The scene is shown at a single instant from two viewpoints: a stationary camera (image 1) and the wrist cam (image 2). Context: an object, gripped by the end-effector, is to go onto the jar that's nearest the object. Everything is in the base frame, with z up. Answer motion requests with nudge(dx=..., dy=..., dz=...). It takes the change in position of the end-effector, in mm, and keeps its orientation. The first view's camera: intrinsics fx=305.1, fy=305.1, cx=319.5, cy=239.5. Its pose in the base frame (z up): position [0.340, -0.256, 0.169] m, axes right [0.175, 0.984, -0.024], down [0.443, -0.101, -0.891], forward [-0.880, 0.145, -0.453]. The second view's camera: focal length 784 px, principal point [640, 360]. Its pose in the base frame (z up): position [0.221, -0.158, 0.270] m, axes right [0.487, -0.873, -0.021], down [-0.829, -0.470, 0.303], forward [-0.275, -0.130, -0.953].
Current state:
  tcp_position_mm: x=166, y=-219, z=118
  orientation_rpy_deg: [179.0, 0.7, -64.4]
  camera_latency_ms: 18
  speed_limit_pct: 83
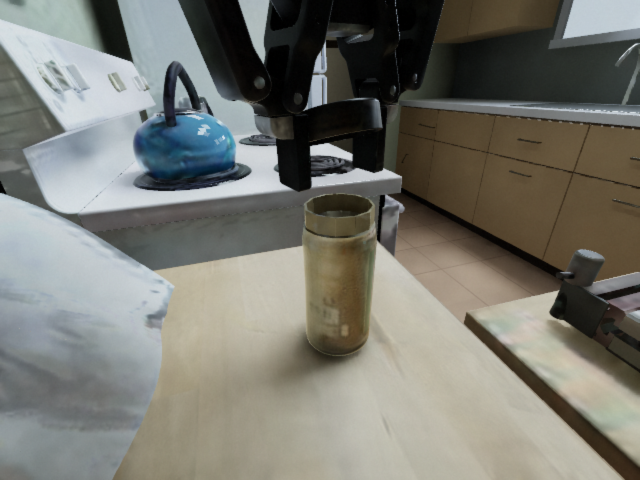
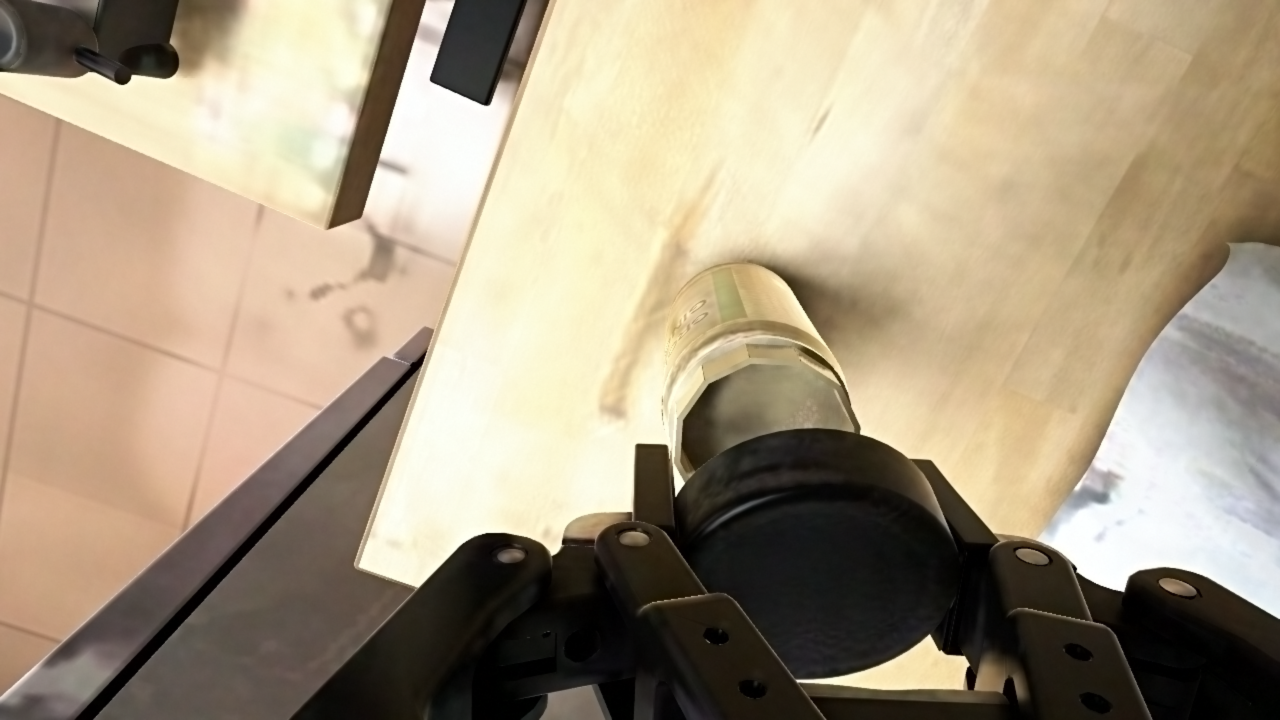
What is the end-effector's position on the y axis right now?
-219 mm
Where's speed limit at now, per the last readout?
83%
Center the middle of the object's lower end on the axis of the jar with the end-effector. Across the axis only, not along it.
nudge(dx=-1, dy=1, dz=0)
